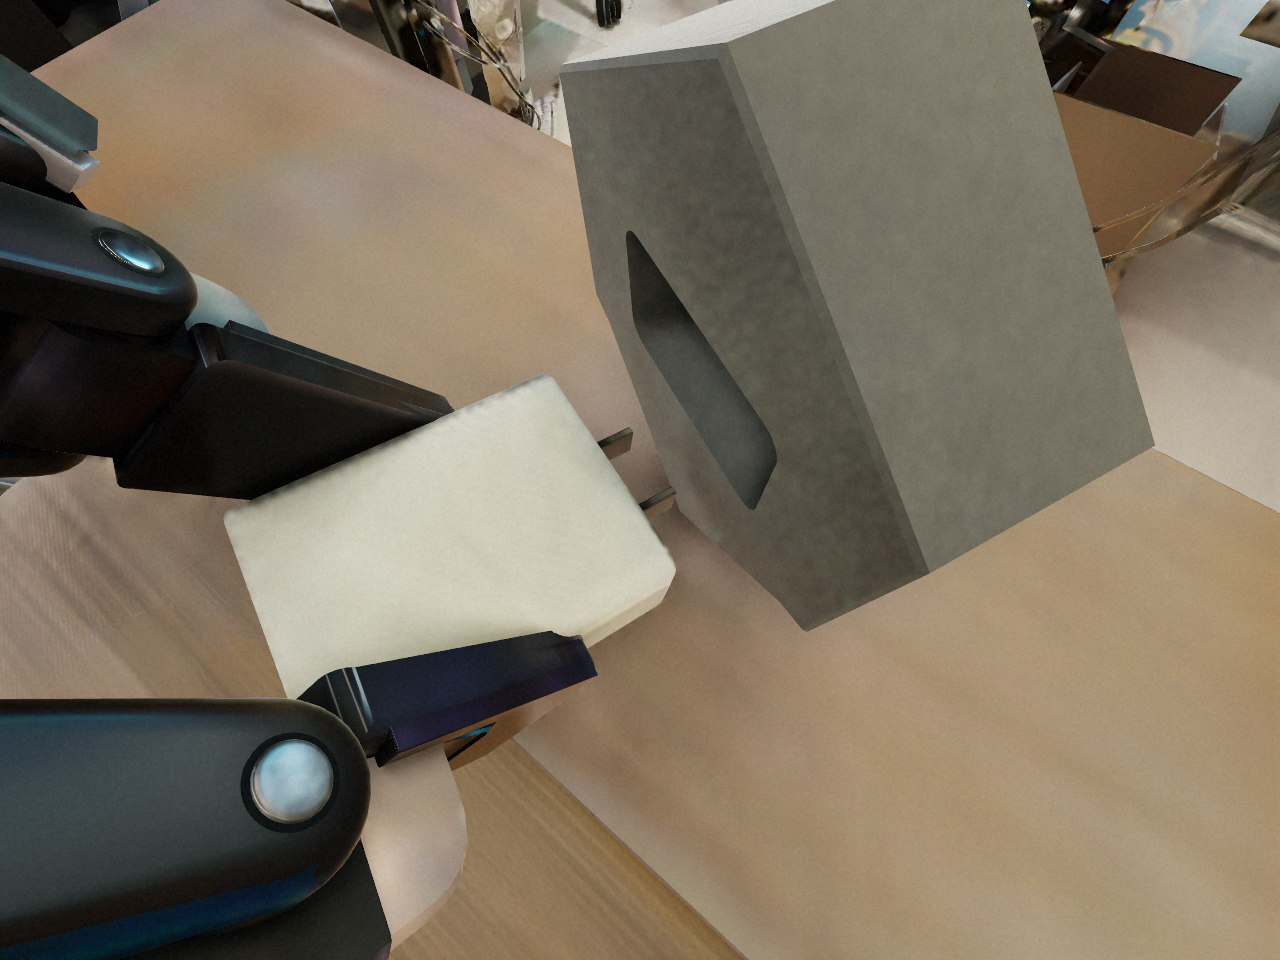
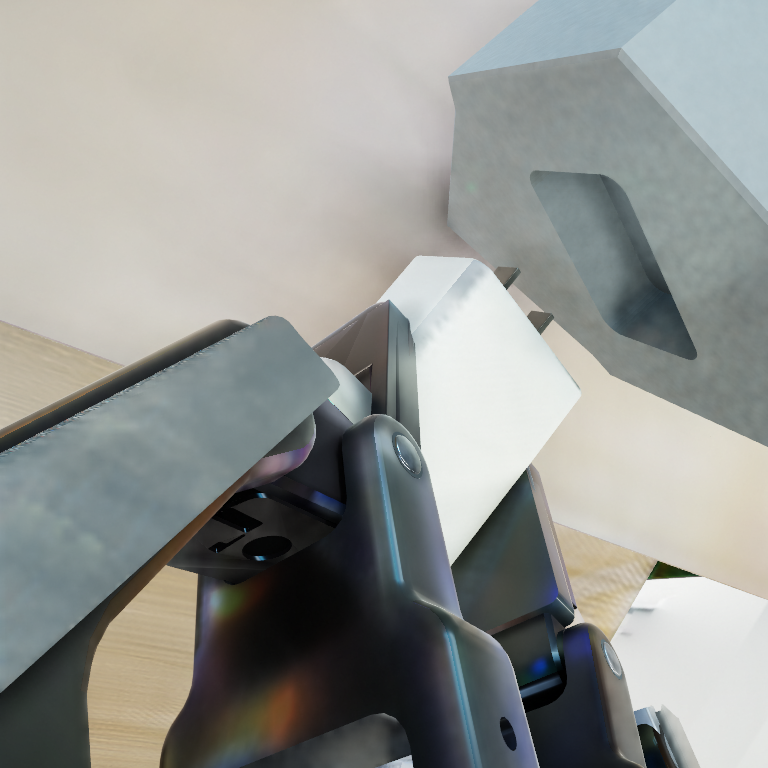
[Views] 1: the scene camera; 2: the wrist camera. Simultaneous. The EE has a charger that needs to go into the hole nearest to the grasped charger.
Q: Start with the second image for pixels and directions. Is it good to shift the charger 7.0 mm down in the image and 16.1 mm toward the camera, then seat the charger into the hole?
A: Not yet. Swing the charger's back end 9° up in the image and 5° away from the camera, pivoting on its leading end. Then make that move, and slide it straight in.
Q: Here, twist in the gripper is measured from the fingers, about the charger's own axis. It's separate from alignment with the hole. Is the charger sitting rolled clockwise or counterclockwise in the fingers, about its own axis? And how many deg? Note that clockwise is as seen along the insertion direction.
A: Clockwise, 2°
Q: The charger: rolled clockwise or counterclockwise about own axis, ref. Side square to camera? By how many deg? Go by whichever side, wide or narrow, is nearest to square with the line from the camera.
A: Clockwise, 35°
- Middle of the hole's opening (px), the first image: [691, 376]
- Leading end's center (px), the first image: [650, 466]
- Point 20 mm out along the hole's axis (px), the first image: [563, 436]
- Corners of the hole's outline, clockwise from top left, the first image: [624, 218], [782, 450], [751, 517], [633, 328]
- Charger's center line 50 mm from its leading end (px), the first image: [351, 624]
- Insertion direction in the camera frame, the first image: [0.89, -0.44, 0.13]
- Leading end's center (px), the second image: [526, 291]
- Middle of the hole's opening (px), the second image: [612, 266]
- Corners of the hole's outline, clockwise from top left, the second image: [522, 168], [618, 175], [703, 365], [608, 330]
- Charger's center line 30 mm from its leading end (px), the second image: [433, 409]
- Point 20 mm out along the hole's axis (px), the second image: [527, 342]
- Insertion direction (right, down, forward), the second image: [0.75, -0.66, 0.08]
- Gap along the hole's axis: 8.5 mm
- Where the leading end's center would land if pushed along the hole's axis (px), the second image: [558, 263]
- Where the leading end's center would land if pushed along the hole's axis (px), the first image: [695, 444]
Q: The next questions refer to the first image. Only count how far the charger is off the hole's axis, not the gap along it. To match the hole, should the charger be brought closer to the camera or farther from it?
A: Closer
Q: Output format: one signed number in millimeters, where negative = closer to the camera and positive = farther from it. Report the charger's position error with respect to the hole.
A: 14.6
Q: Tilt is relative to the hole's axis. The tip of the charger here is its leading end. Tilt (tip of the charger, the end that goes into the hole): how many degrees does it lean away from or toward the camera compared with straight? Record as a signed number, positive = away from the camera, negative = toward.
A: 11°
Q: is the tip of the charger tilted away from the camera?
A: yes
